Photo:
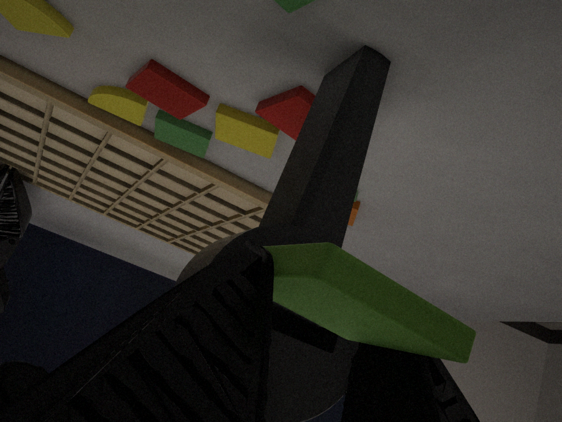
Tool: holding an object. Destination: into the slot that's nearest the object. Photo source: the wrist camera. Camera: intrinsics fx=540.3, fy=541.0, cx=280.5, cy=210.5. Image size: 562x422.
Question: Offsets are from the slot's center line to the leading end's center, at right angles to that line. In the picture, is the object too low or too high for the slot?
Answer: It's too high in the picture.
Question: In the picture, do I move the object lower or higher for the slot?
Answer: Move it lower in the picture.
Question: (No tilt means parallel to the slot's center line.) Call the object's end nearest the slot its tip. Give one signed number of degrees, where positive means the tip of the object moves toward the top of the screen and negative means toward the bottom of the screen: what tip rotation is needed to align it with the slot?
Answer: -3
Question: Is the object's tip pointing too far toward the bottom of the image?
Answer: No
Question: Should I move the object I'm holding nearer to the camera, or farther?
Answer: I should move it farther.
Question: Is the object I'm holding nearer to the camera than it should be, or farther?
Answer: It's nearer than it should be.
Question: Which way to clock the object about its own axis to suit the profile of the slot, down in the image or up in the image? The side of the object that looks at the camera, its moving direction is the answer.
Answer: Down
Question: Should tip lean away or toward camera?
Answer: away
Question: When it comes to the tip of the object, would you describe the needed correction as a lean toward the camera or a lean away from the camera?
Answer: Away
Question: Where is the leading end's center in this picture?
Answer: (293, 296)
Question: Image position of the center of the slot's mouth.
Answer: (288, 321)
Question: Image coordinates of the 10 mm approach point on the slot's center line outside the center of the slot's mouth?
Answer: (309, 323)
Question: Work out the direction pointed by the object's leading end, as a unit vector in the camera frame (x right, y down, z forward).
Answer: [-0.49, 0.09, 0.87]
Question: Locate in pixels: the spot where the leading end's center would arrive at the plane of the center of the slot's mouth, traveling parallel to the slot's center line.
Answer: (219, 297)
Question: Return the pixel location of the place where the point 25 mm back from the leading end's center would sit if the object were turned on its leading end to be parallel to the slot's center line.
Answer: (389, 294)
